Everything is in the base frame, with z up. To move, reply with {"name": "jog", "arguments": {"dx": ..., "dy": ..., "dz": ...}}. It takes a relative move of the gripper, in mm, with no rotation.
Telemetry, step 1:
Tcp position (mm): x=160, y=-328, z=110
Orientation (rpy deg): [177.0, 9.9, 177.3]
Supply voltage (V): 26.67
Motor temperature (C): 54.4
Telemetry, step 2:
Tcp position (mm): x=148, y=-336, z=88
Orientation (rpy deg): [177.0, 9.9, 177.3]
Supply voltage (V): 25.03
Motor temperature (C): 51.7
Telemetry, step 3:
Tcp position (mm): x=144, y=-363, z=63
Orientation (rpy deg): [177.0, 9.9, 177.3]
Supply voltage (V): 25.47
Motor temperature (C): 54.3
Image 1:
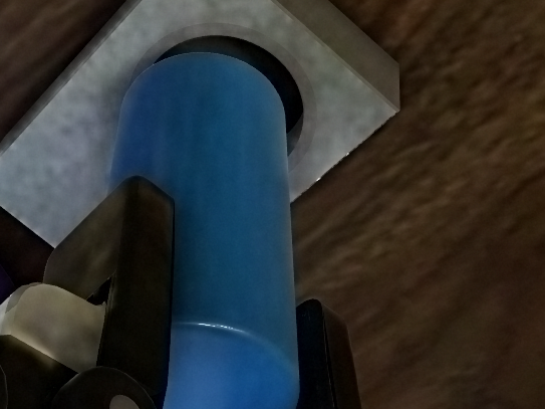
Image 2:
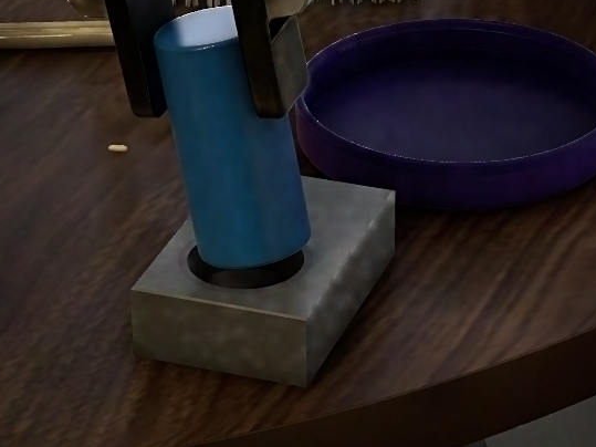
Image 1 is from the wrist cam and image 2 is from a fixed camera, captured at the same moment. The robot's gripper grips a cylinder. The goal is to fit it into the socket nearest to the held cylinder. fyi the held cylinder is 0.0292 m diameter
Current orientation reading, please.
[177.0, 9.9, 177.3]
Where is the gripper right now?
x=144, y=-363, z=63
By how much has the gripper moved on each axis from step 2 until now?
x=-4, y=-27, z=-25
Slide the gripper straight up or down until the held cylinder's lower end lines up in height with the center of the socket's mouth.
{"name": "jog", "arguments": {"dx": 0, "dy": 0, "dz": -4}}
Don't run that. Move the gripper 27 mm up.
{"name": "jog", "arguments": {"dx": 0, "dy": 0, "dz": 27}}
